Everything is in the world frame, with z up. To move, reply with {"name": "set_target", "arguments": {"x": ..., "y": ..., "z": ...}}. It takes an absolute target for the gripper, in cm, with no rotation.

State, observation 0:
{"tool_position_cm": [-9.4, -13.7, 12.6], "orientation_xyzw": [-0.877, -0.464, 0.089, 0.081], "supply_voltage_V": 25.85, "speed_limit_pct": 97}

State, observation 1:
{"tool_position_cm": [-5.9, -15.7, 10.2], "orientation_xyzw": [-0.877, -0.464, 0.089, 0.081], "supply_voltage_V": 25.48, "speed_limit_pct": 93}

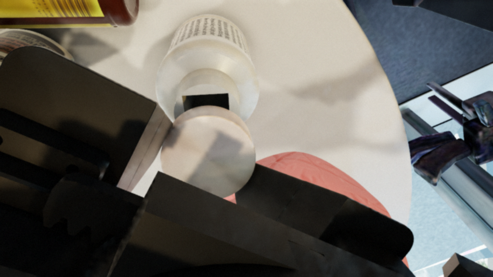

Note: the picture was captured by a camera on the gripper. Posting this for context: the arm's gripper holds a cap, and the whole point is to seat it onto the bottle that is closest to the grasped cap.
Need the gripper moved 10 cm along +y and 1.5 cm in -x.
{"name": "set_target", "arguments": {"x": -7.4, "y": -5.7, "z": 10.2}}
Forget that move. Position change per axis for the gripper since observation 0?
[3.5, -2.0, -2.4]
